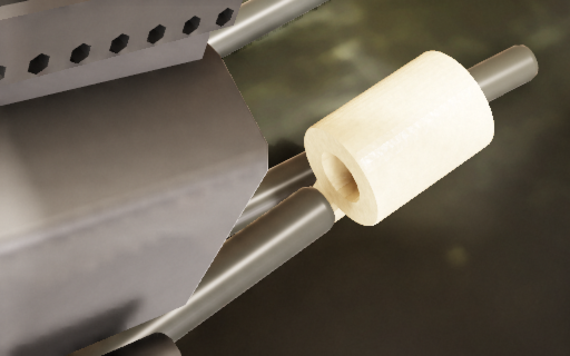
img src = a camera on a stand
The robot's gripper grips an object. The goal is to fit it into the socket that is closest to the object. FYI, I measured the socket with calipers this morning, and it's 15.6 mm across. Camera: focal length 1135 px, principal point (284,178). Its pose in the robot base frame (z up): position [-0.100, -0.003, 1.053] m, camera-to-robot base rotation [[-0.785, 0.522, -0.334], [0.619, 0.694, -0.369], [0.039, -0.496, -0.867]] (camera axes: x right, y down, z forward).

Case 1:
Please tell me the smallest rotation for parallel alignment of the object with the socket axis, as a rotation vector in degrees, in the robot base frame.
[0, 1, -1]
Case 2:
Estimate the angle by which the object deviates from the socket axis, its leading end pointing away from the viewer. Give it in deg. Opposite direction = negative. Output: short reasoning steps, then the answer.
Leading end at (320,205)
50 mm back along its center line: (167,313)
If it were straight, that would be at (165,311)
The difference has a component of 0.9 px toward the viewer
At about 0.76 px/mm, that's 0.9 / 0.76 = 1.2 mm
Its back end leans asin(1.2 / 50) = 1° that way, so its leading end points away from the viewer
So: 1
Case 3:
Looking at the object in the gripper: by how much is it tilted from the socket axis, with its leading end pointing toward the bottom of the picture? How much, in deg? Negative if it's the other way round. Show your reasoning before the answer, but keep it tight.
Leading end at (320,205)
50 mm back along its center line: (167,313)
If it were straight, that would be at (165,311)
The difference has a component of 3.5 px toward the bottom of the picture
At about 4.03 px/mm, that's 3.5 / 4.03 = 0.9 mm
Its back end leans asin(0.9 / 50) = 1° that way, so its leading end points toward the top of the picture
So: -1
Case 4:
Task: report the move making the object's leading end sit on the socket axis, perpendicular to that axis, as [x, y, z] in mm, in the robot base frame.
[0.0, -2.4, 2.6]
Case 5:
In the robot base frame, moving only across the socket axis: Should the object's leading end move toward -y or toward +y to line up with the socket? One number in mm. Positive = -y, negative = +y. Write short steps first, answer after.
Move toward the bottom of the picture ≈ -3.1 mm, along [0.00, 0.93, -0.36]
Move away from the viewer ≈ -1.5 mm, along [0.00, -0.36, -0.93]
y: -3.1 × 0.93 + -1.5 × -0.36 = -2.3 mm
So: 2.3
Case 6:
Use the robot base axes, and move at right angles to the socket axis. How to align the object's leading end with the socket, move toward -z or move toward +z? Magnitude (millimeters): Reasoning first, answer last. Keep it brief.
Move toward the bottom of the picture ≈ -3.1 mm, along [0.00, 0.93, -0.36]
Move away from the viewer ≈ -1.5 mm, along [0.00, -0.36, -0.93]
z: -3.1 × -0.36 + -1.5 × -0.93 = 2.5 mm
So: +z, 2.5 mm
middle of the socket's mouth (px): (340,177)
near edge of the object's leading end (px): (328,199)
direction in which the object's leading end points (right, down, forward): [0.77, -0.53, 0.36]
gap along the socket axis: 8.3 mm
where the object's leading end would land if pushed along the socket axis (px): (345,188)
